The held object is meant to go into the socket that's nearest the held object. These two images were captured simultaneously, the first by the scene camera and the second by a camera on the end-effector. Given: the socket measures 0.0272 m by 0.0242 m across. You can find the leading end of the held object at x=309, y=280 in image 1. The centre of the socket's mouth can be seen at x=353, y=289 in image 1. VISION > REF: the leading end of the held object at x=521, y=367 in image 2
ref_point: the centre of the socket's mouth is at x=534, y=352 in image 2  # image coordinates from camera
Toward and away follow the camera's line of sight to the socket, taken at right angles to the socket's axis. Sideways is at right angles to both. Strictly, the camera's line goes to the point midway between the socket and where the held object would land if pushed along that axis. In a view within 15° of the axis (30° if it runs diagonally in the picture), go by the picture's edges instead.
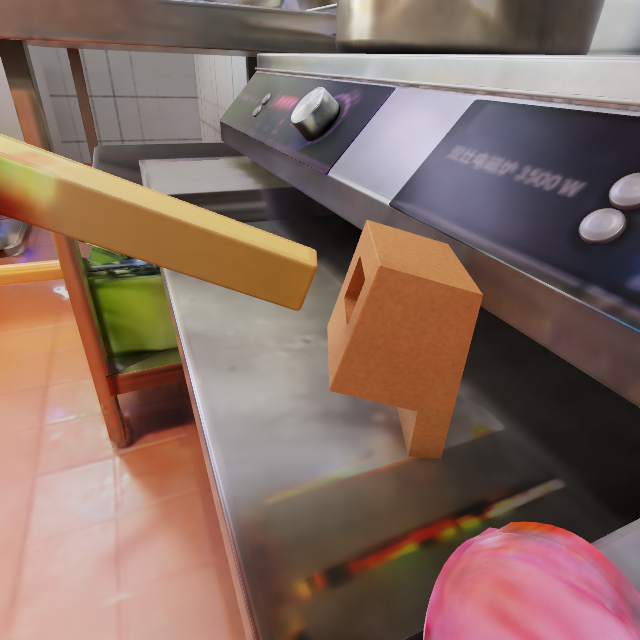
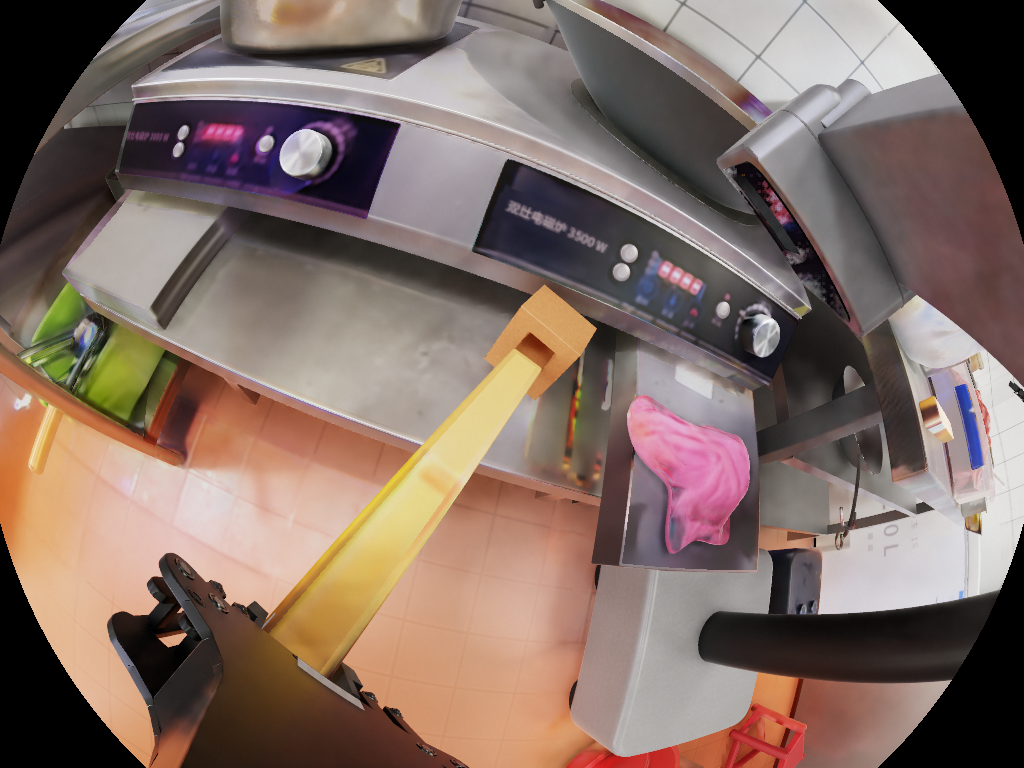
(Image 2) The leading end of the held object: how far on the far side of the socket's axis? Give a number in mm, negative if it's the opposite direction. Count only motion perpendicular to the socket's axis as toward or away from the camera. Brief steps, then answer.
Image 2: leading end at x=521, y=367, socket at x=534, y=352
Image 1: leading end at x=309, y=280, socket at x=353, y=289
Let g be the gap along the axis, d the offset away from image 2's camera, and s the offset to the right in image 2
s ≈ -0.6 mm
In image 2 it looks 14.5 mm out along the axis: 0.64 g + 0.77 d = 14.5
In image 1 it looks 20.6 mm out along the axis: 0.98 g + 0.08 d - 0.19 s = 20.6
Solving: g = 20.8 mm, d = 1.6 mm
Answer: 1.6
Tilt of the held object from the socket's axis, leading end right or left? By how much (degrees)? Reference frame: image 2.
0°
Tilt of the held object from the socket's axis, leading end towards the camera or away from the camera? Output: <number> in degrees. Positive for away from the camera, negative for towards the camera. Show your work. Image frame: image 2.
Leading end at x=521, y=367
50 mm back along its center line: x=489, y=408
If it were straight, that would be at x=486, y=410
The difference has a component of 4.0 px towards the camera
At about 1.02 px/mm, that's 4.0 / 1.02 = 3.9 mm
Its tail end leans asin(3.9 / 50) = 4° that way, so its leading end points away from the camera
Answer: 4
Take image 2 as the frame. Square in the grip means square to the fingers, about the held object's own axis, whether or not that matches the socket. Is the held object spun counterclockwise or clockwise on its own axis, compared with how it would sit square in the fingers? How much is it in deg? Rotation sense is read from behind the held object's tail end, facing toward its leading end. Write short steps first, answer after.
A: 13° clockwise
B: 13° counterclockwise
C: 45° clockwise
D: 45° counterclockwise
Across its leading end, its midline runs from x=507, y=357 to x=535, y=377
Square in the fingers, that would run from x=509, y=355 to x=533, y=380
So it's rolled about 13° counterclockwise
Answer: B
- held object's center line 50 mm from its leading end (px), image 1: x=201, y=243
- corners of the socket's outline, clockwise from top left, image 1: x=360, y=254, x=365, y=280, x=346, y=326, x=343, y=297
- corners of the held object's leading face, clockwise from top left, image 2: x=514, y=346, x=542, y=367, x=527, y=387, x=500, y=368
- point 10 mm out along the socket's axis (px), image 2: x=529, y=359
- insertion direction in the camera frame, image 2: [0.45, -0.56, 0.70]
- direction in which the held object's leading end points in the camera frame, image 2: [0.40, -0.52, 0.75]
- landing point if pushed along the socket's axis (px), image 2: x=533, y=353
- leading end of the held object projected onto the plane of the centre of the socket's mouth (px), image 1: x=352, y=292
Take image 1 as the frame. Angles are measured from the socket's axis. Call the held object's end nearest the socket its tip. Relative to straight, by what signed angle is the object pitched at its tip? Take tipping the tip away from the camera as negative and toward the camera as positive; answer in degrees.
-2°
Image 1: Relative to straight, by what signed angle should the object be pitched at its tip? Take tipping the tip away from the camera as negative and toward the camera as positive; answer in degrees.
+2°
